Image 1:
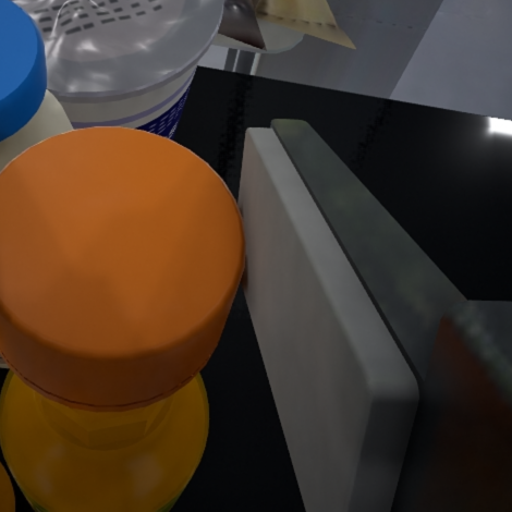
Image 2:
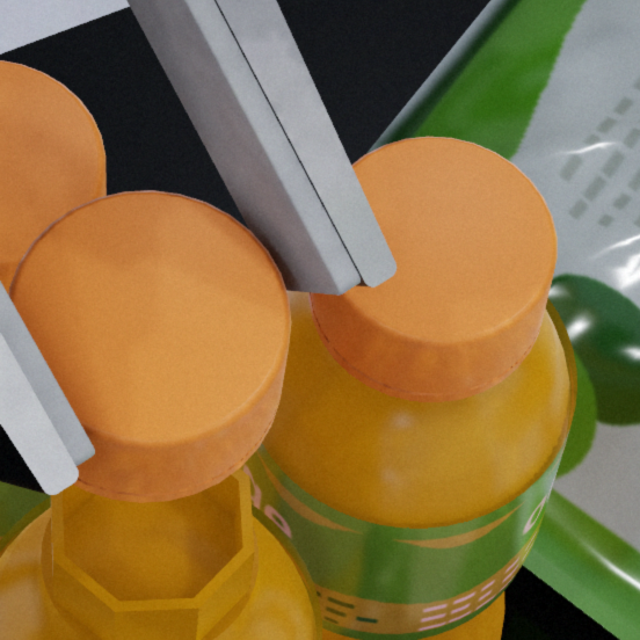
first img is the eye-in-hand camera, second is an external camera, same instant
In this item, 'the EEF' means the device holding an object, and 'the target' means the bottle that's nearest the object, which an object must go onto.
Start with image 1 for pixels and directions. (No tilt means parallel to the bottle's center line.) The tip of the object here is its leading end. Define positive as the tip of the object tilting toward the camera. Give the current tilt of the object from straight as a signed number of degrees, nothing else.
3
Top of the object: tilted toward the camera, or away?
Away
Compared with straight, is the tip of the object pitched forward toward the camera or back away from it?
The tip is pitched forward toward the camera.
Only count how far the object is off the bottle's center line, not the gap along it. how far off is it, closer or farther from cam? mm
closer, 3 mm
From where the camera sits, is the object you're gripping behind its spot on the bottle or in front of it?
In front
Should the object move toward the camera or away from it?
away
